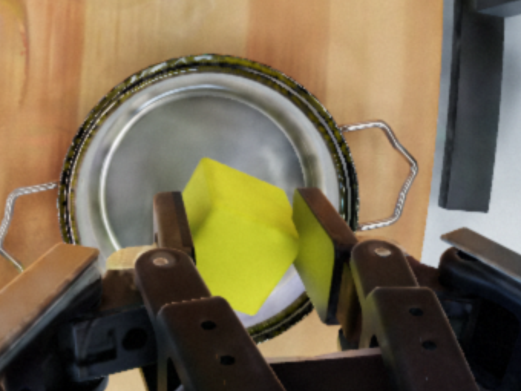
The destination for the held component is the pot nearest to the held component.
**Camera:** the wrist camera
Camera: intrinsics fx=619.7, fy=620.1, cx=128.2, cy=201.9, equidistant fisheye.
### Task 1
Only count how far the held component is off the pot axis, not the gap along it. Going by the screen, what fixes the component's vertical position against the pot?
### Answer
Bring it lower

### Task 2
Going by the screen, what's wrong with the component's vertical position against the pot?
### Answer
It's high

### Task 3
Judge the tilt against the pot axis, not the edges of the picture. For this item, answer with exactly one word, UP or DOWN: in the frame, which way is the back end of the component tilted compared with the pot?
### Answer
DOWN

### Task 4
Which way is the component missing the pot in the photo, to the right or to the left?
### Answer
It's missing it to the right.

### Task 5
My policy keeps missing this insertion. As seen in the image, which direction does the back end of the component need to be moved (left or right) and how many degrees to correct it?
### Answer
Left, 5 degrees
